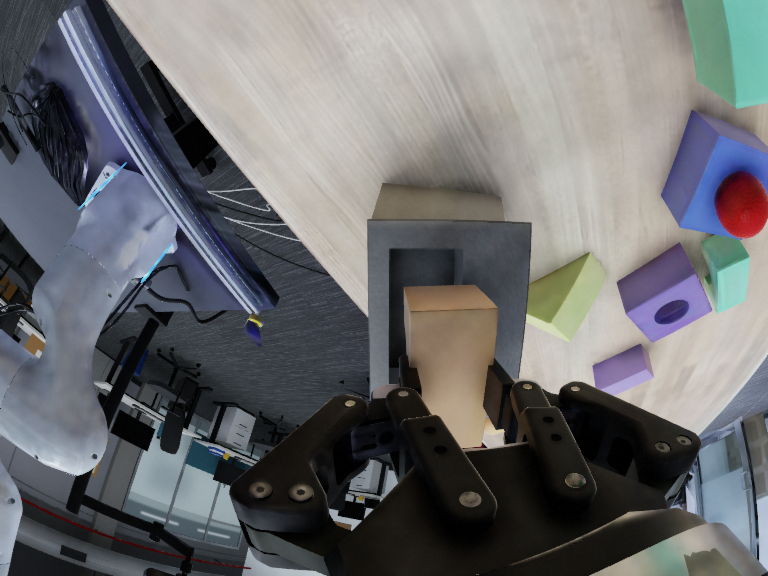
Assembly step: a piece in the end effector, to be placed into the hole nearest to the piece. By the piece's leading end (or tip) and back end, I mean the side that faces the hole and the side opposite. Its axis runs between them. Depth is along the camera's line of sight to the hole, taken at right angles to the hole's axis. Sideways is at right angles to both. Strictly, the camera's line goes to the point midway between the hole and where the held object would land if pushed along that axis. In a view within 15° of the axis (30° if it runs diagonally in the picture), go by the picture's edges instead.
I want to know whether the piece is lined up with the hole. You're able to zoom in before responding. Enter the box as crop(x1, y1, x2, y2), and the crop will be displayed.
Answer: crop(290, 210, 570, 490)
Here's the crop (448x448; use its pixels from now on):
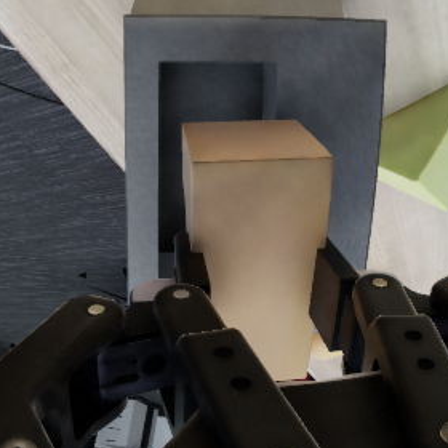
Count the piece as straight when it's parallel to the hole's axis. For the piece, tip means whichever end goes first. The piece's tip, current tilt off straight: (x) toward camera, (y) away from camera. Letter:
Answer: x
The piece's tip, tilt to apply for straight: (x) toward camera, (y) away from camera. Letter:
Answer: y
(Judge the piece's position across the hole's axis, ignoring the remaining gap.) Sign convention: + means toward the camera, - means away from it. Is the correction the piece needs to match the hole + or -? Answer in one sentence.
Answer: The correction is +.
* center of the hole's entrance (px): [216, 175]
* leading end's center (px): [236, 226]
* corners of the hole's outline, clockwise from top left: [157, 61], [277, 61], [266, 276], [157, 278]
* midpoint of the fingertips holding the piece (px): [247, 258]
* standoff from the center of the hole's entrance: 4.5 mm
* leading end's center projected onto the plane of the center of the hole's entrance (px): [234, 221]
